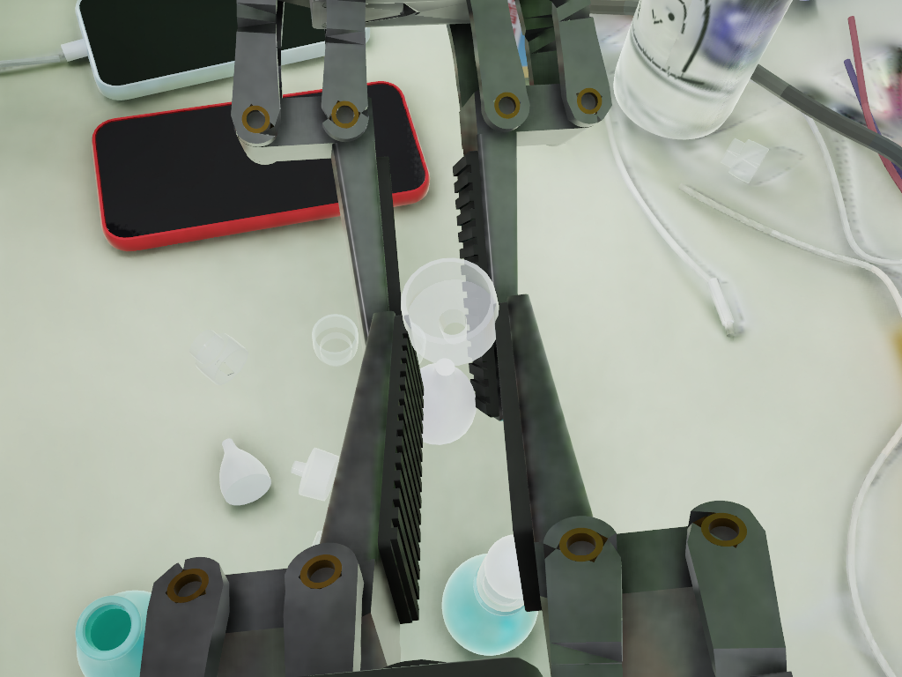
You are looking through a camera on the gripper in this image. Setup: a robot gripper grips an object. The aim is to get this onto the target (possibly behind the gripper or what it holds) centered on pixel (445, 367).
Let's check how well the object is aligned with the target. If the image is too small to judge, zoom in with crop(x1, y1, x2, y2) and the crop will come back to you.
crop(370, 280, 490, 400)
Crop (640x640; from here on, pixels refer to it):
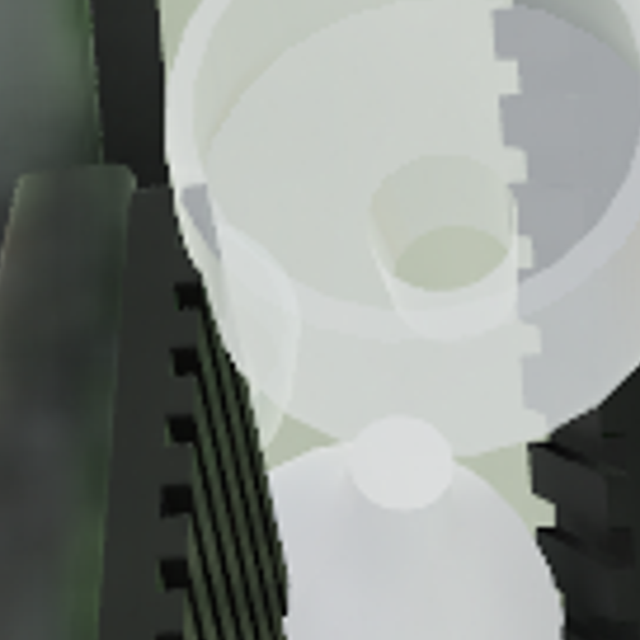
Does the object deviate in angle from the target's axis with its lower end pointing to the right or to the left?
right
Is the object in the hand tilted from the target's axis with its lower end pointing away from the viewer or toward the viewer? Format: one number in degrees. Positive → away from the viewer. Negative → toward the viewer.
6
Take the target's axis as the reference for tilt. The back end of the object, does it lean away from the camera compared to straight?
No
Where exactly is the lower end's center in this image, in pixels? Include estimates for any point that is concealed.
[454, 283]
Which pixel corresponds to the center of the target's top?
[402, 463]
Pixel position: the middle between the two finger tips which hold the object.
[467, 379]
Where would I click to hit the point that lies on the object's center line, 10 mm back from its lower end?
[433, 180]
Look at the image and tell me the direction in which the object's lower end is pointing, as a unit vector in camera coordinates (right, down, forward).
[0.08, 0.39, 0.91]
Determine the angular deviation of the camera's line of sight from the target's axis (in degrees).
26
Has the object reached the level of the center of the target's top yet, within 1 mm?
no
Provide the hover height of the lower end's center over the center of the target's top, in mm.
17.4
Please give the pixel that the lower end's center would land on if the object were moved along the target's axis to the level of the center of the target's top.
[417, 466]
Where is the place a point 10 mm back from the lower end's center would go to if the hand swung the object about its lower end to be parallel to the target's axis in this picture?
[478, 164]
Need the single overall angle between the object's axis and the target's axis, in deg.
11
